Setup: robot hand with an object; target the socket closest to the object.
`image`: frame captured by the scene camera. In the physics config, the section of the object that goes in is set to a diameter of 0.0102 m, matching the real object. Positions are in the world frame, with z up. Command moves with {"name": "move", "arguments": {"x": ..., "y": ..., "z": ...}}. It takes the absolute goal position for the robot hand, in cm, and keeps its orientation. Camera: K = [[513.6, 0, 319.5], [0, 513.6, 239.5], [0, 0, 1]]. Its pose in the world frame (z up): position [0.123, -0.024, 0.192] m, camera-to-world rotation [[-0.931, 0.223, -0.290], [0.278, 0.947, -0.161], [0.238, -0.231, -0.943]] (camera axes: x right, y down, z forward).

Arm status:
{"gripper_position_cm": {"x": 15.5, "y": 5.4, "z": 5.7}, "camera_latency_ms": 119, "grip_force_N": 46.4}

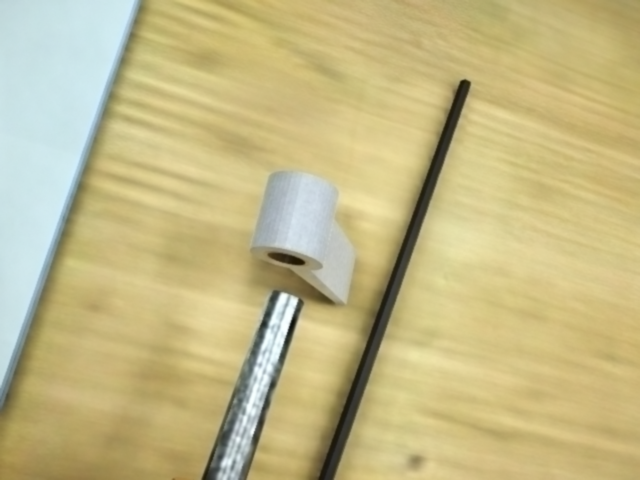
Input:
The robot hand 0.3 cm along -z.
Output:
{"name": "move", "arguments": {"x": 15.5, "y": 5.4, "z": 5.4}}

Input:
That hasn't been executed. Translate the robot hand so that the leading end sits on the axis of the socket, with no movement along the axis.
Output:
{"name": "move", "arguments": {"x": 15.7, "y": 5.3, "z": 5.5}}
